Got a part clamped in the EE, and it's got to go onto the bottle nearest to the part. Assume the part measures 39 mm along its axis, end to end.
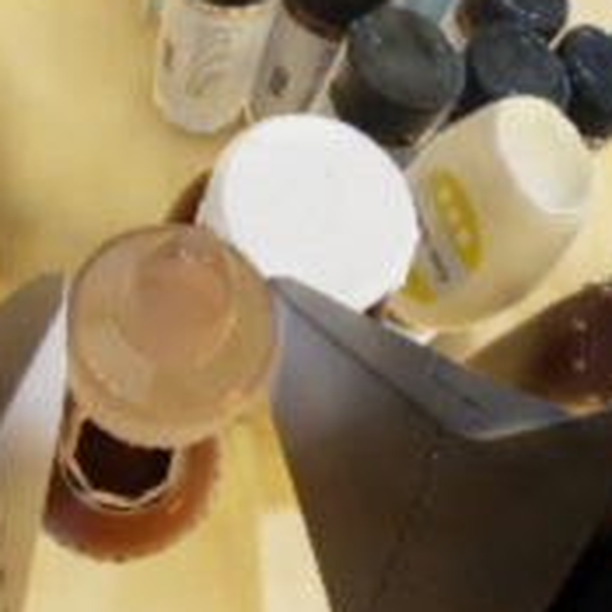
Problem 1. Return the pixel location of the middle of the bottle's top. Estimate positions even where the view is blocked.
(127, 444)

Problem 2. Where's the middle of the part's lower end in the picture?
(160, 354)

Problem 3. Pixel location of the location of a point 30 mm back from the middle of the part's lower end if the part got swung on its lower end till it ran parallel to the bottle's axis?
(183, 297)

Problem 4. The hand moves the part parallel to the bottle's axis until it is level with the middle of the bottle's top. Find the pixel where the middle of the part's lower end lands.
(146, 388)

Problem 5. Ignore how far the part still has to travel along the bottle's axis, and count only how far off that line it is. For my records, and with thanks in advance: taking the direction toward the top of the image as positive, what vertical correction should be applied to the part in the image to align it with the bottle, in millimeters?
-11.2 mm

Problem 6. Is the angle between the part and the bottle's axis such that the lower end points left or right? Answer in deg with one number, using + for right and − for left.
-1

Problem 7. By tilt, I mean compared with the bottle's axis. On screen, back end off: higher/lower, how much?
Higher, 5°

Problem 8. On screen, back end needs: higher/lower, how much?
Lower, 5°

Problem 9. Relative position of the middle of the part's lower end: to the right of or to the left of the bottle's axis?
Right

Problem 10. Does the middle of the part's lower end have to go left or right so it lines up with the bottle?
Left
